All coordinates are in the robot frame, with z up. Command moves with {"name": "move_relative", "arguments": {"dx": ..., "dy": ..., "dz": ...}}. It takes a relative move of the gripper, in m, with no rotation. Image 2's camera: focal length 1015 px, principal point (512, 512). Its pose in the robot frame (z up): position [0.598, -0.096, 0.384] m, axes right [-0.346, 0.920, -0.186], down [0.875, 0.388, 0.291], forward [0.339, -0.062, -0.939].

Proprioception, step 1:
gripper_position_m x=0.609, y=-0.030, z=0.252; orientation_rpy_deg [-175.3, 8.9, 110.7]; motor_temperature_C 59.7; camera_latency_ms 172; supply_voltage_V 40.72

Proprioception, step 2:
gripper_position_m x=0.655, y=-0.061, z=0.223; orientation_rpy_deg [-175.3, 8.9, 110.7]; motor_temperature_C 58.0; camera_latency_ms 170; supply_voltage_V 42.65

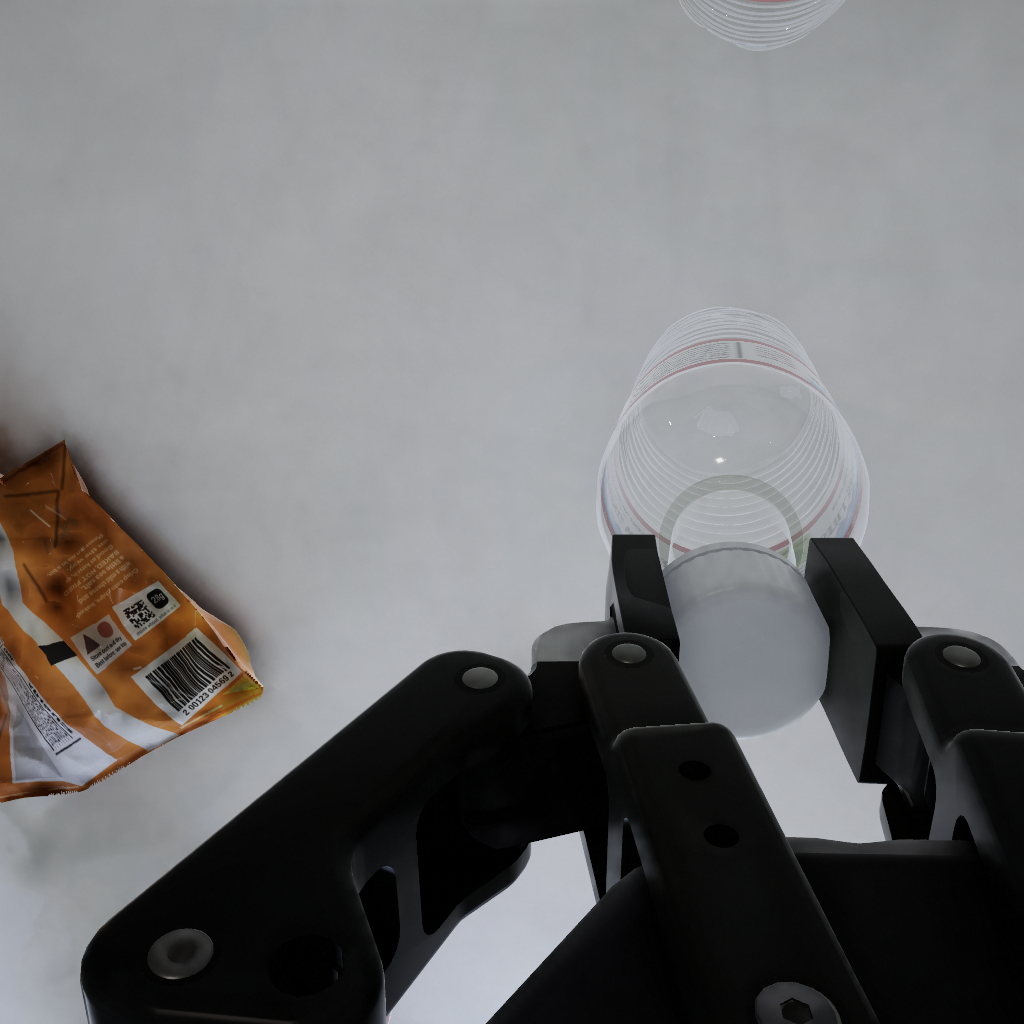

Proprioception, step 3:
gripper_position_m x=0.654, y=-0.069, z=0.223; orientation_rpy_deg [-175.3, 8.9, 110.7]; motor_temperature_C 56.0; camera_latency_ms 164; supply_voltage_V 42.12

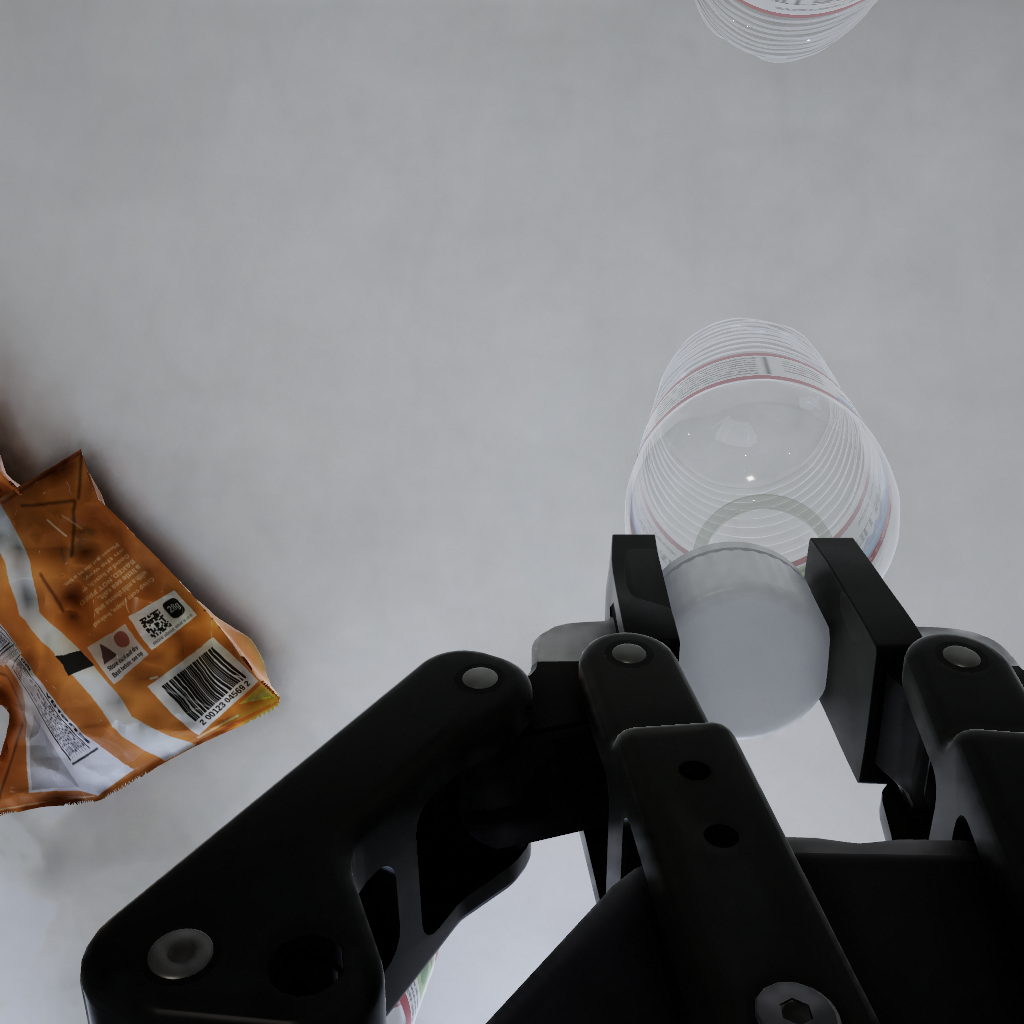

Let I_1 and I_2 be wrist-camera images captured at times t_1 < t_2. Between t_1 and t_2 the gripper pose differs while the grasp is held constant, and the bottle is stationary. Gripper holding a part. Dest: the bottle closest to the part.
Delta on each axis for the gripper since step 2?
x=-0.001, y=-0.008, z=0.000
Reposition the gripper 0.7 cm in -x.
{"name": "move_relative", "arguments": {"dx": -0.007, "dy": 0.000, "dz": 0.000}}
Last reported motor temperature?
56.0 C
